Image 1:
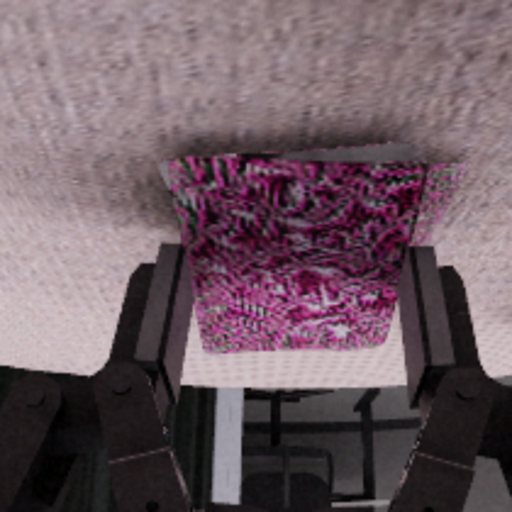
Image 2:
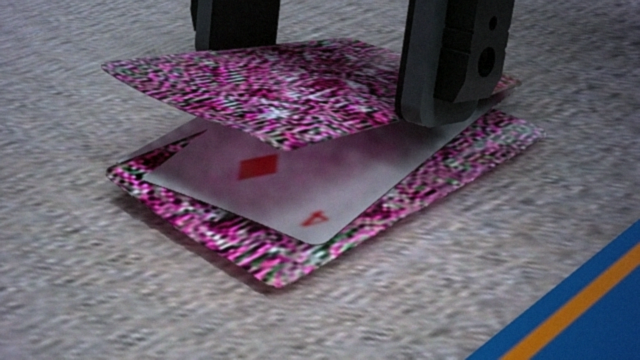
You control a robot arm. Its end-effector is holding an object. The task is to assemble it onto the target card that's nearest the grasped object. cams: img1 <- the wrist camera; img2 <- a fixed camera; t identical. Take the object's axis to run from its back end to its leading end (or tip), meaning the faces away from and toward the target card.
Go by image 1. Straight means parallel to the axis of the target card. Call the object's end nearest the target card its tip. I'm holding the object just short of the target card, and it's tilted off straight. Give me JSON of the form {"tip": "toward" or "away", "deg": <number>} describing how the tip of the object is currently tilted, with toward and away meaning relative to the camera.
{"tip": "away", "deg": 12}
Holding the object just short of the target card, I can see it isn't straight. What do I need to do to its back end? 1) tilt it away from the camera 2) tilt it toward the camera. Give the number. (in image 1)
1
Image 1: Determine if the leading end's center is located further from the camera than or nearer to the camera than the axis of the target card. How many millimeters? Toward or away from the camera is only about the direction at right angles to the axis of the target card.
0 mm
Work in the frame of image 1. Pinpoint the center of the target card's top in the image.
[300, 242]
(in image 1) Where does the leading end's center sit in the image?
[298, 271]
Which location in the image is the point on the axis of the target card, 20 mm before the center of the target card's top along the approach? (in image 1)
[301, 310]
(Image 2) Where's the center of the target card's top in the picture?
[327, 121]
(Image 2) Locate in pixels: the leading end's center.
[324, 86]
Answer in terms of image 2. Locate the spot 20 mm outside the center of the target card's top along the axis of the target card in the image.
[324, 42]
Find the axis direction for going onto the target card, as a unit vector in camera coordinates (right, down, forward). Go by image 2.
[0.04, 0.87, 0.49]
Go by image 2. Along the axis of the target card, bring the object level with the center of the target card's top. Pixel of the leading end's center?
[325, 120]
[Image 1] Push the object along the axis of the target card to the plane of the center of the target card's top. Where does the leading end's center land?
[297, 241]
